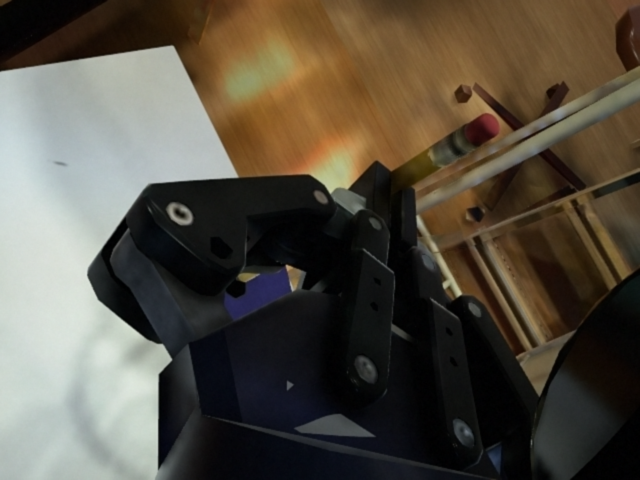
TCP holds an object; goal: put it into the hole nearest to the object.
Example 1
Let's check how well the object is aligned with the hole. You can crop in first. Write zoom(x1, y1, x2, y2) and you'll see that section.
zoom(180, 240, 280, 340)
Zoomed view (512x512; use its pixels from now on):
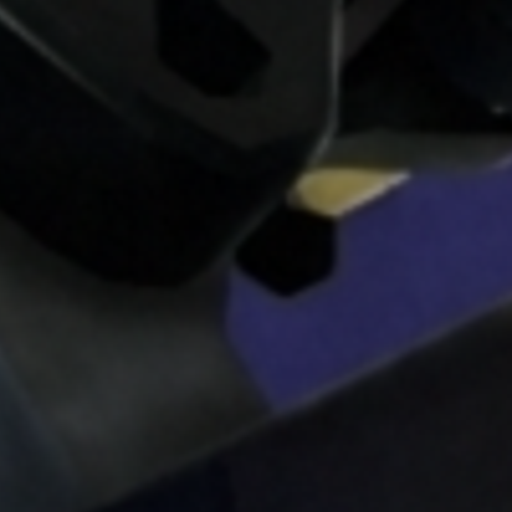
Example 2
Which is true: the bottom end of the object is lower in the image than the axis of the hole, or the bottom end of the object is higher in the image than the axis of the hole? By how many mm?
Higher, 0.6 mm
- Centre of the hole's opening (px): (285,240)
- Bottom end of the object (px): (289,202)
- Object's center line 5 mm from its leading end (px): (307,191)
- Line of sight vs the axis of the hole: 25°
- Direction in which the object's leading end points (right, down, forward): [-0.50, 0.29, 0.82]
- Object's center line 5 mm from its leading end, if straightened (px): (306,190)
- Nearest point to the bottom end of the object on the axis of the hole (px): (324,212)
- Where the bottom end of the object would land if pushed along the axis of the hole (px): (251,230)
